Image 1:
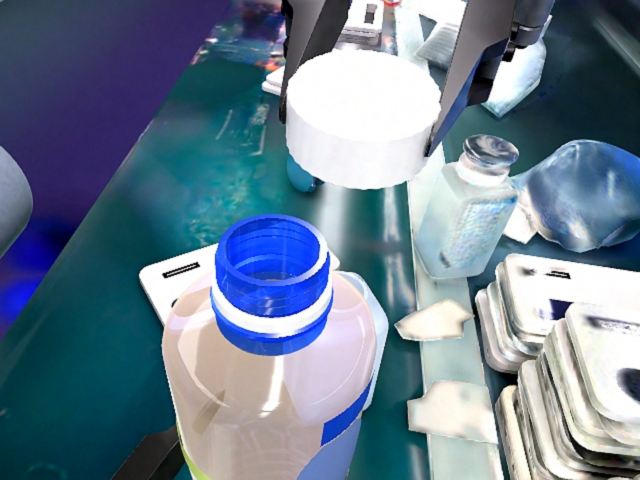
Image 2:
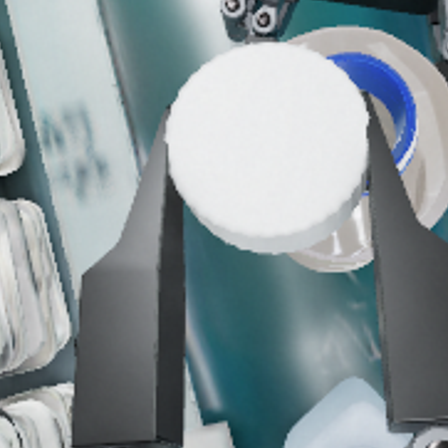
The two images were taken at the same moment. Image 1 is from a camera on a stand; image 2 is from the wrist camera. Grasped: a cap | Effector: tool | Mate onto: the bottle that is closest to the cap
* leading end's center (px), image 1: [358, 140]
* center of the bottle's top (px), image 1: [273, 247]
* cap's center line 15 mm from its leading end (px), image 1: [365, 88]
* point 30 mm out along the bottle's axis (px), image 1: [275, 152]
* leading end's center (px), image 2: [275, 160]
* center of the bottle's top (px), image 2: [351, 113]
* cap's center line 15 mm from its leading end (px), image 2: [267, 134]
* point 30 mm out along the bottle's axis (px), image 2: [357, 79]
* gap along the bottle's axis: 29.3 mm
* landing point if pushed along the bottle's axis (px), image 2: [282, 181]
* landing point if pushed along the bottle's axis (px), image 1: [346, 229]

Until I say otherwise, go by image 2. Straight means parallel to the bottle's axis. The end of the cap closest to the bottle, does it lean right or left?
It leans right.

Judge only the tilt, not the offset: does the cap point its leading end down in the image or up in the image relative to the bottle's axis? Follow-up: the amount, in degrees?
down, 8.3°

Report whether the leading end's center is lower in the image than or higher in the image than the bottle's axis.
lower
